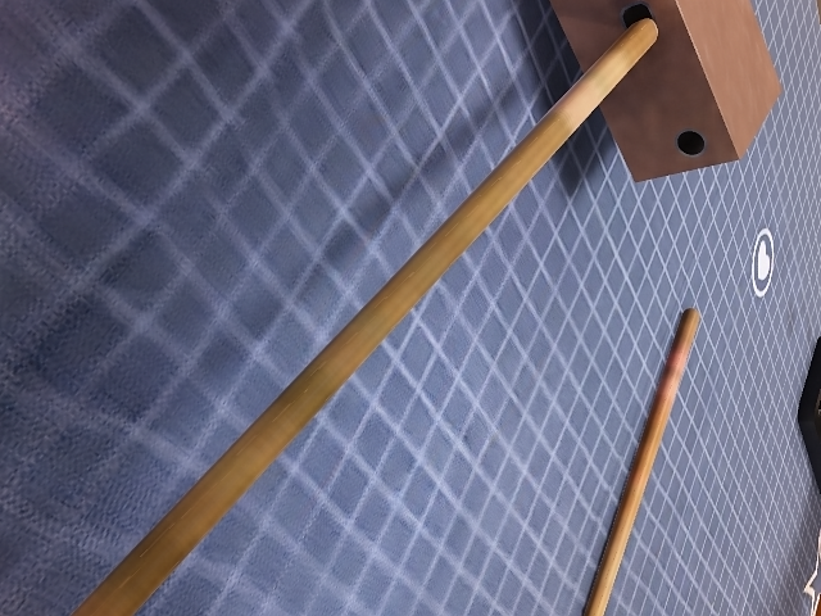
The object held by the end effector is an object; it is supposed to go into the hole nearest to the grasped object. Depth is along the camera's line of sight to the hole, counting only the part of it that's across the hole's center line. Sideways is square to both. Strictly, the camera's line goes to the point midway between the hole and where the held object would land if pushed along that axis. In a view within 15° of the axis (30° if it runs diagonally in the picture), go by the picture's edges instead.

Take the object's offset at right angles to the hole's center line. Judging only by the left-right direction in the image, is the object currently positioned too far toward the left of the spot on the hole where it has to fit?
No
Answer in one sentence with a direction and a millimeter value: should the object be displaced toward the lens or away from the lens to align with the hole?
It should be displaced 2.9 mm away from the lens.
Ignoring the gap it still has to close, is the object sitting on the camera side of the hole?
Yes
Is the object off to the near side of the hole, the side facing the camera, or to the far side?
near
